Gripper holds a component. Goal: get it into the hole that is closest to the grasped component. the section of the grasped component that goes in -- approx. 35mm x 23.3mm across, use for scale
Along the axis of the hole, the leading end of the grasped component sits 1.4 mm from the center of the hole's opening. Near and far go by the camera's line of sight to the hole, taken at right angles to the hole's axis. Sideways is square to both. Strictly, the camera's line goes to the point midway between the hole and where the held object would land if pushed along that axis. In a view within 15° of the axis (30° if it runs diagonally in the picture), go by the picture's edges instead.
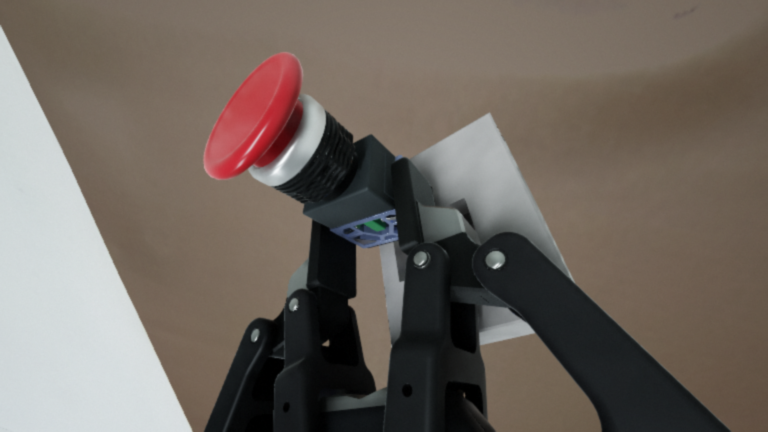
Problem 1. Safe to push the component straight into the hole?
Not yet. Roll the component 10 degrees counterclockwise, as seen from its rear end. Shift the component 19.9 mm toward the camera. Then guide it straight in.
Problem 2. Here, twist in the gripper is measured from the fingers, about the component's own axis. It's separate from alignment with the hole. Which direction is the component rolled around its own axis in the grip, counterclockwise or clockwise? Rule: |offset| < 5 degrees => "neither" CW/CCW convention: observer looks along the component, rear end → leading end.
clockwise
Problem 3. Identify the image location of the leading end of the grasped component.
(399, 219)
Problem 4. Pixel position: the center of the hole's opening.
(431, 240)
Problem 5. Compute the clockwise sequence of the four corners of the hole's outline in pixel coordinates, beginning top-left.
(391, 231), (464, 197), (482, 251), (399, 282)
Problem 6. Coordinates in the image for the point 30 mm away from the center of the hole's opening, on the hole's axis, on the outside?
(389, 211)
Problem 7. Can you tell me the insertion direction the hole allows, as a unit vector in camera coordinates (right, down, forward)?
[0.59, 0.39, 0.71]
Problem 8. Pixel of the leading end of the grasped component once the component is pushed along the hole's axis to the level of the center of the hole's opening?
(401, 220)
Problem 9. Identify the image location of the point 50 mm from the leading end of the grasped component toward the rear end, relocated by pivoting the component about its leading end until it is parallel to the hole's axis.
(316, 162)
